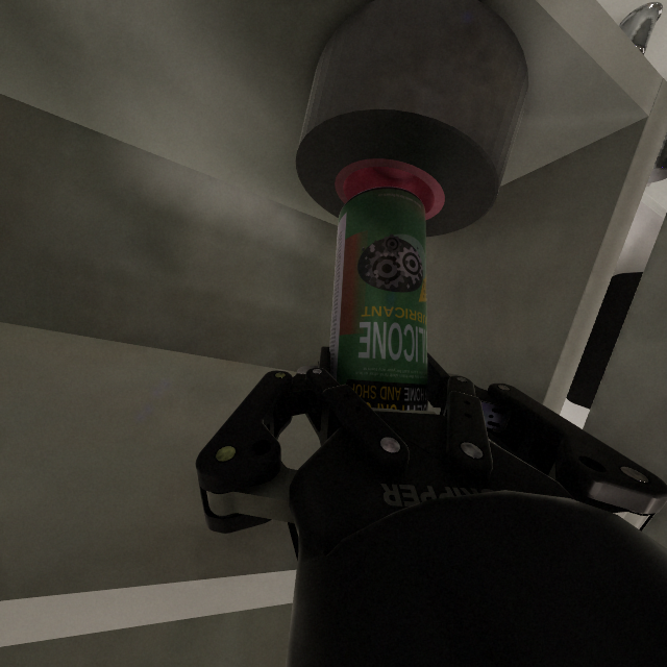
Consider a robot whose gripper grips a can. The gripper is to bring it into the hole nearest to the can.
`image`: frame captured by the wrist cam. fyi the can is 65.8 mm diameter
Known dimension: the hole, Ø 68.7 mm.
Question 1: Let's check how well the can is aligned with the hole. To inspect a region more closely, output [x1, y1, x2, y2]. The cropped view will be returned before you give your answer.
[240, 170, 570, 500]
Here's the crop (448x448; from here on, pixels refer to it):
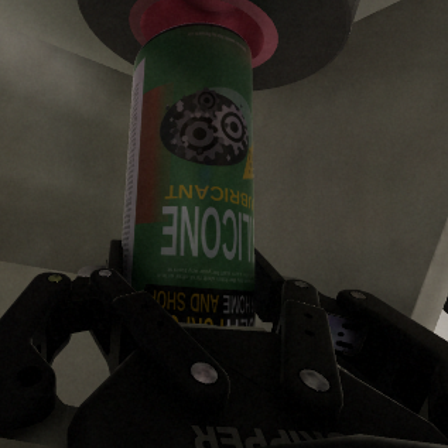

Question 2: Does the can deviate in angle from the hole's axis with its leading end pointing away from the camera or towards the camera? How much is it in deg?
15° away

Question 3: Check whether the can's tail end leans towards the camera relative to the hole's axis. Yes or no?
yes

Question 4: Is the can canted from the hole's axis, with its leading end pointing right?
no

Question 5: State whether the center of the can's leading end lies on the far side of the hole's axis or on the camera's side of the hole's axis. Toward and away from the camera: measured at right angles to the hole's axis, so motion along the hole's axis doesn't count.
far side
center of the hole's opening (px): (199, 38)
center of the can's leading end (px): (190, 66)
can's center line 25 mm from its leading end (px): (189, 105)
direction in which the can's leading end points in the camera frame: [0.06, -0.98, 0.18]
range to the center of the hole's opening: 20.2 cm
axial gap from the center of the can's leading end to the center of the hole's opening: 13.8 mm
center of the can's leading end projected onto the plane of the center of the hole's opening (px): (197, 42)
